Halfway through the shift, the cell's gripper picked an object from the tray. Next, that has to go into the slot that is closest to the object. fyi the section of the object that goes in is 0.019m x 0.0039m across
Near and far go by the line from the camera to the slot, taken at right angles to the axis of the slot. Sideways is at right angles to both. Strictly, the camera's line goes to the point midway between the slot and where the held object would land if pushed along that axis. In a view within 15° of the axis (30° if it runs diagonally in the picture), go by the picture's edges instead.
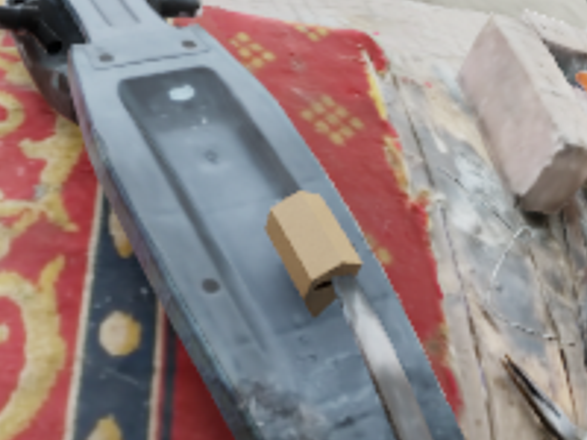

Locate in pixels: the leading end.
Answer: (341,276)

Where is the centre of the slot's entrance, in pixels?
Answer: (333,282)

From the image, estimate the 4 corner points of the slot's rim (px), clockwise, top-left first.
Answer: (317,284), (351,273), (348,280), (314,290)

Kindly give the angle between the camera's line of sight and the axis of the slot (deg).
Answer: 68°

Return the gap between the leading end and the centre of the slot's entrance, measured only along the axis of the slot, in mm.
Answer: 0.6 mm

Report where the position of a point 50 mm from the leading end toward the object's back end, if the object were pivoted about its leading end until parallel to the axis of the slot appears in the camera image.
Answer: (387,360)

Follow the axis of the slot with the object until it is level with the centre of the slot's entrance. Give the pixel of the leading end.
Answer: (340,275)

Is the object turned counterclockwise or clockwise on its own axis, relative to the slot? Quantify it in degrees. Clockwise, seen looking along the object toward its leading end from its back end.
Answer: Can't tell exactly from this view: probably between 22° clockwise and 16° counterclockwise. I'd look again from closer, or from another side.

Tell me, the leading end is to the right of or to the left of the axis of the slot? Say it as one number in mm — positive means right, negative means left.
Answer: 5.3

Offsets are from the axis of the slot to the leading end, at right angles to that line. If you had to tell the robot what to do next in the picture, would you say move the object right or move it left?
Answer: I'd say move it left.

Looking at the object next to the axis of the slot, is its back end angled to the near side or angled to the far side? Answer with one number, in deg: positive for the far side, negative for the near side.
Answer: 4

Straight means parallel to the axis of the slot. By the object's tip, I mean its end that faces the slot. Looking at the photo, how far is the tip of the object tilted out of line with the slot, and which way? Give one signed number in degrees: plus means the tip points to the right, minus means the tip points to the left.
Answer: 3°

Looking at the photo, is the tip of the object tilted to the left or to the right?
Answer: To the right.

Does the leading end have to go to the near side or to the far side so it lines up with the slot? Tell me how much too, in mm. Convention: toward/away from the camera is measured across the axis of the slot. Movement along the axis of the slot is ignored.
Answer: Unclear from this view: probably between 9.0 mm to the near side and 7.0 mm to the far side. I'd look again from closer, or from another side.
